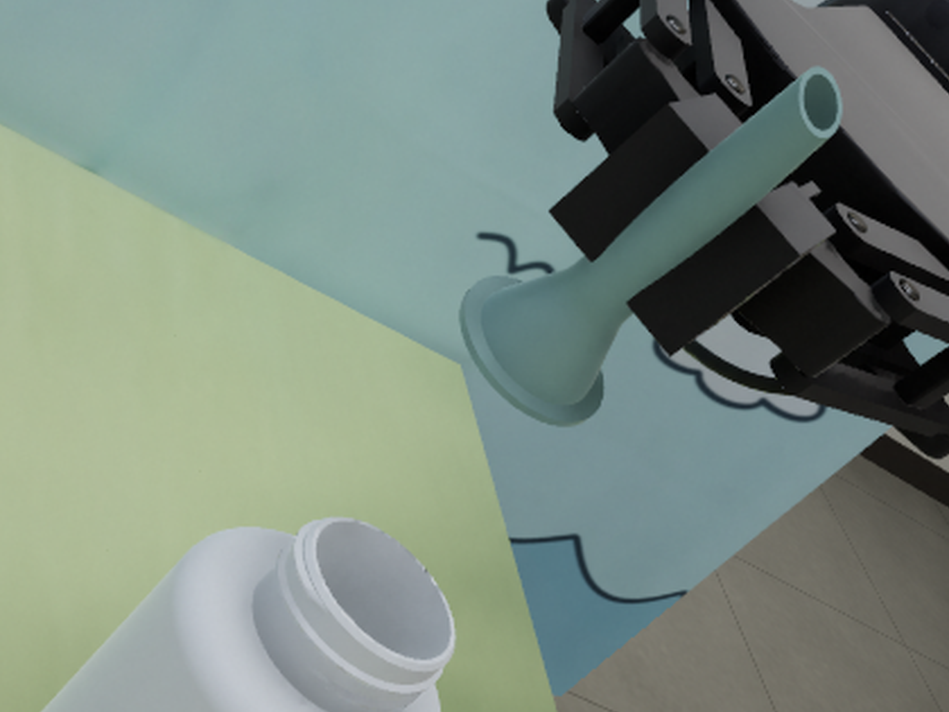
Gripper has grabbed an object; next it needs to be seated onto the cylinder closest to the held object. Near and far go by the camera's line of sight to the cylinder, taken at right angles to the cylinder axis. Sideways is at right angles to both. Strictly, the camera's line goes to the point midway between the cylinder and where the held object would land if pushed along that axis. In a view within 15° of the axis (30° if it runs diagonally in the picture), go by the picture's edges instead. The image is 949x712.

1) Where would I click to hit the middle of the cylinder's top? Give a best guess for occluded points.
[385, 587]
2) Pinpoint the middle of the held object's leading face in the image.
[529, 352]
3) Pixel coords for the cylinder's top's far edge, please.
[417, 552]
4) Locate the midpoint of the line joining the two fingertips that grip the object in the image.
[659, 235]
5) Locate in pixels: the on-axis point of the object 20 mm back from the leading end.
[641, 256]
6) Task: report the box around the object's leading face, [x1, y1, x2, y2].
[459, 280, 597, 426]
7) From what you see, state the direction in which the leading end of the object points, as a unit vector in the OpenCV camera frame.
[-0.50, 0.53, 0.68]
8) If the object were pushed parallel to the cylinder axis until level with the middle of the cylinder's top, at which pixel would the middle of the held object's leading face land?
[384, 502]
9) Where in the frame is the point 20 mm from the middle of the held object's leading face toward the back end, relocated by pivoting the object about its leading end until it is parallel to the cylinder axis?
[642, 236]
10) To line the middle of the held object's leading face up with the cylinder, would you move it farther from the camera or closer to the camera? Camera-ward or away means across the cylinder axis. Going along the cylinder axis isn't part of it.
closer
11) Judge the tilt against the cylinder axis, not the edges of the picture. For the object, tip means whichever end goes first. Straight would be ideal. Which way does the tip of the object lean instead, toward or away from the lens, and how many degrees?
Away from the lens, 13°
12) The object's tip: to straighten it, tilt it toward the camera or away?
Toward, by 13°.
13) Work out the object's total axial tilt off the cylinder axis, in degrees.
13
